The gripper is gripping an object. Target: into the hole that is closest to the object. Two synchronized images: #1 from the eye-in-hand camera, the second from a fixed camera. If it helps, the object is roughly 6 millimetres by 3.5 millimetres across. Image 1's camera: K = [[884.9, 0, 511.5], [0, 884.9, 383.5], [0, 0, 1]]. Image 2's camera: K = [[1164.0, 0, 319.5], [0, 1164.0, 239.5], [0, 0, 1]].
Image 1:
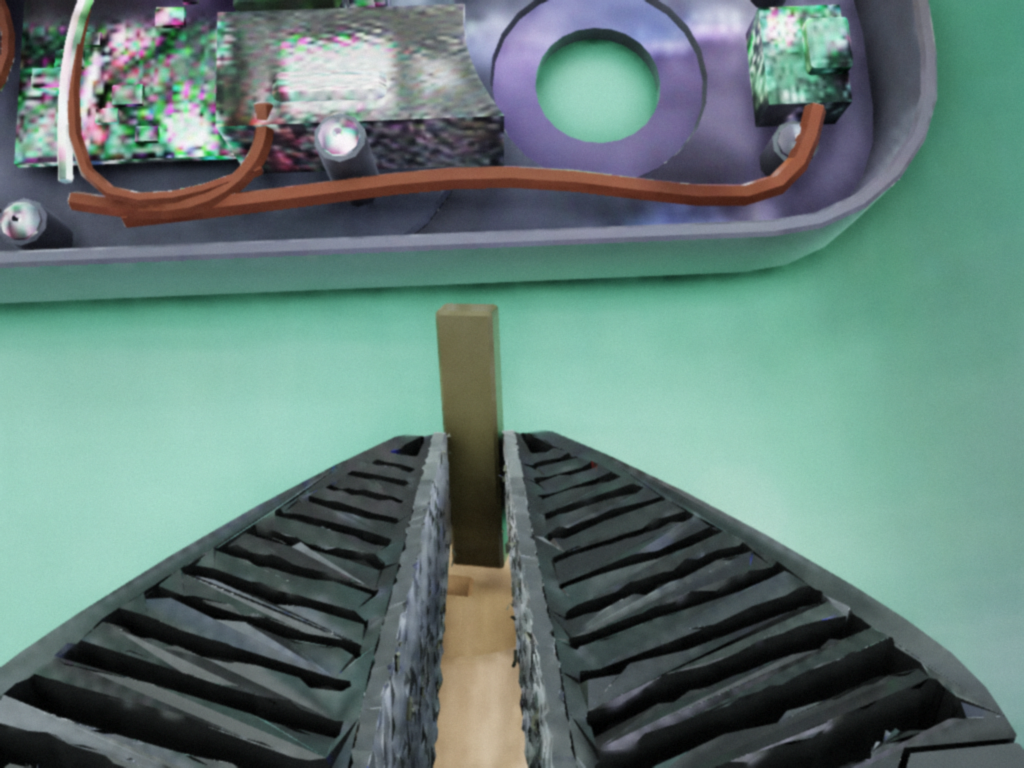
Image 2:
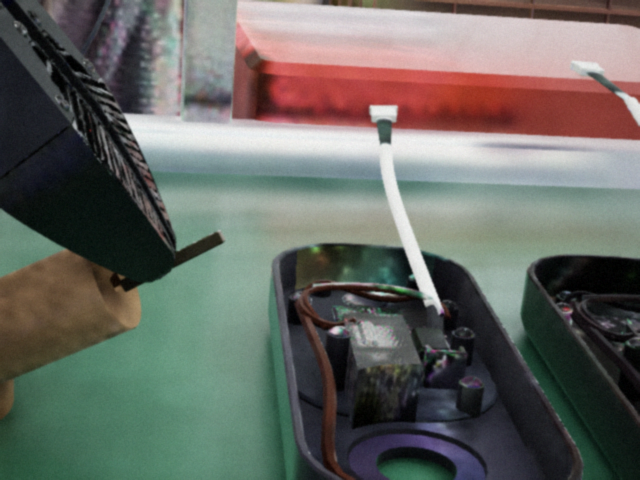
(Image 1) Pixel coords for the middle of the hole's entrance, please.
(443, 583)
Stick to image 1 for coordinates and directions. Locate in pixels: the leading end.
(481, 560)
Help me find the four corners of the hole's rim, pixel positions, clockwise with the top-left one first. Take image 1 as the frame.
(416, 571), (474, 577), (471, 597), (411, 590)
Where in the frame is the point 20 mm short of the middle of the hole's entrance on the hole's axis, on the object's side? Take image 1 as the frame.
(459, 422)
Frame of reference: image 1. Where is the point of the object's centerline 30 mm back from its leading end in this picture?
(466, 307)
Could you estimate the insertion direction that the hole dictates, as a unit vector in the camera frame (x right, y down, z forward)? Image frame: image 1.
[-0.11, 0.94, 0.32]
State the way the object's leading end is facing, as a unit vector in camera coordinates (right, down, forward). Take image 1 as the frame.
[0.04, 0.94, 0.35]
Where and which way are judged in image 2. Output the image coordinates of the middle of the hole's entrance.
(116, 281)
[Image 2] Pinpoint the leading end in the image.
(123, 285)
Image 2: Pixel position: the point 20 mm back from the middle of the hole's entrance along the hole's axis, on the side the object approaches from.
(180, 254)
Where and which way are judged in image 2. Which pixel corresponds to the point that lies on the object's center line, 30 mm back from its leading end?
(222, 235)
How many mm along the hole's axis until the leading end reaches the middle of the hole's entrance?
3.1 mm
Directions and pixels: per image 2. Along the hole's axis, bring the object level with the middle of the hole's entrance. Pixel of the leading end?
(114, 289)
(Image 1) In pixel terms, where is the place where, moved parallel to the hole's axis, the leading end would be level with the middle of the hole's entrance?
(478, 583)
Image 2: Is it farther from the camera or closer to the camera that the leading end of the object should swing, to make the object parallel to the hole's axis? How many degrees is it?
farther, 7.8°
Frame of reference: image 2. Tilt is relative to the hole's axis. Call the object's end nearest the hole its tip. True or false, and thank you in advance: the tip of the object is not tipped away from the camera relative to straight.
True
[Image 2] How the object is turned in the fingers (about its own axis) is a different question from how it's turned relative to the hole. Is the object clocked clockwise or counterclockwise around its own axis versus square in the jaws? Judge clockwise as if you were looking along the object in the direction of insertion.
clockwise
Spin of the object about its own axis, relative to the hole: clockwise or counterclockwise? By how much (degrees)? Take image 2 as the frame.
clockwise, 11.2°
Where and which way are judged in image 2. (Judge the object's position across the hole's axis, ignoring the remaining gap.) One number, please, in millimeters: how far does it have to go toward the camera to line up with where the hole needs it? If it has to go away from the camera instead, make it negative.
-3.7 mm
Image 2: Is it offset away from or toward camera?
Toward
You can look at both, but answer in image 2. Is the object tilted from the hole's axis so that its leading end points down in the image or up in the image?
down
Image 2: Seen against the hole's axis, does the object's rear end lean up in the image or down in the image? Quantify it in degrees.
up, 3.8°
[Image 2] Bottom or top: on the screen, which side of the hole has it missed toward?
bottom
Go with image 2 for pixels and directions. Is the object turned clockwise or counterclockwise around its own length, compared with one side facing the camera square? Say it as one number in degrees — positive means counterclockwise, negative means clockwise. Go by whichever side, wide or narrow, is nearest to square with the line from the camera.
+2.0
